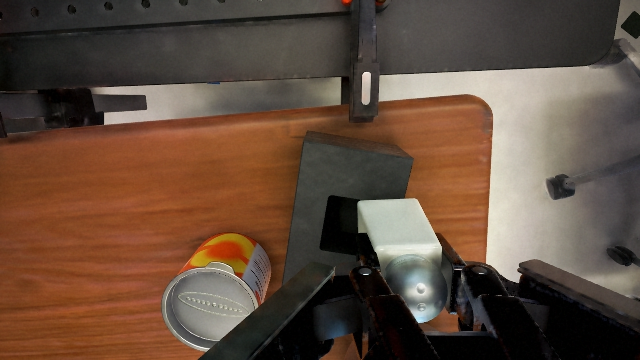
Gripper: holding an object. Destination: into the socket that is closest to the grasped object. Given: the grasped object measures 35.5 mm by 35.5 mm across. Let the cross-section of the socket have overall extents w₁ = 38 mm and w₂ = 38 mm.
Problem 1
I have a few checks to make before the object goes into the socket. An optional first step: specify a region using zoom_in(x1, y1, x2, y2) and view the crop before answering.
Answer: zoom_in(240, 110, 480, 350)
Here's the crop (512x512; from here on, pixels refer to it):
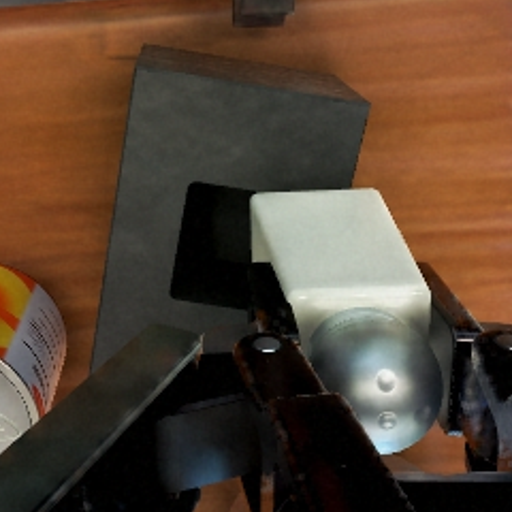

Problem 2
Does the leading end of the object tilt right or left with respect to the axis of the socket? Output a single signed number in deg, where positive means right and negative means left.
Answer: 1

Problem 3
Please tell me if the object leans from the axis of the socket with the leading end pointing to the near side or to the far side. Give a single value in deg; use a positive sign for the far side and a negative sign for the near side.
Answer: 1

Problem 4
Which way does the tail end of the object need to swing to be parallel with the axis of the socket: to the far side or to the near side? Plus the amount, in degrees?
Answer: Far side, 1 degree

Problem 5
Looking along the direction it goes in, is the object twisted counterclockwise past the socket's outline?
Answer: Yes.

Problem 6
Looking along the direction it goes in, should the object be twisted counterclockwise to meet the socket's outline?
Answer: No.

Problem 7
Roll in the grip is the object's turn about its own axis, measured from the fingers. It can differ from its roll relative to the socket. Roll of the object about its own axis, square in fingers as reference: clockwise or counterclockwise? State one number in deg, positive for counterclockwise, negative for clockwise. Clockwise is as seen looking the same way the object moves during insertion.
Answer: 2

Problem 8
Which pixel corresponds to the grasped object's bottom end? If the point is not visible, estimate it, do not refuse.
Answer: [314, 249]

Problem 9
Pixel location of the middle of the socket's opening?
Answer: [241, 250]

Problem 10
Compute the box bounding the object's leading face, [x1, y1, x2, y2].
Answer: [249, 186, 379, 309]

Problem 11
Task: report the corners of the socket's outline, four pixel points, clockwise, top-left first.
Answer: [188, 180], [318, 200], [291, 317], [168, 298]

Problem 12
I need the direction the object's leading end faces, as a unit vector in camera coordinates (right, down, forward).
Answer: [0.03, -0.25, 0.97]

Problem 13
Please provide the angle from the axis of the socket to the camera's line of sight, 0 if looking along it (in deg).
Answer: 24 degrees

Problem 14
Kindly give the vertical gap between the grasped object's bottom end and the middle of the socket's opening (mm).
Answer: 9.1 mm

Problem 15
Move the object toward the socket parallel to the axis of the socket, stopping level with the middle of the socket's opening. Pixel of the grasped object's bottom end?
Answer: [308, 237]
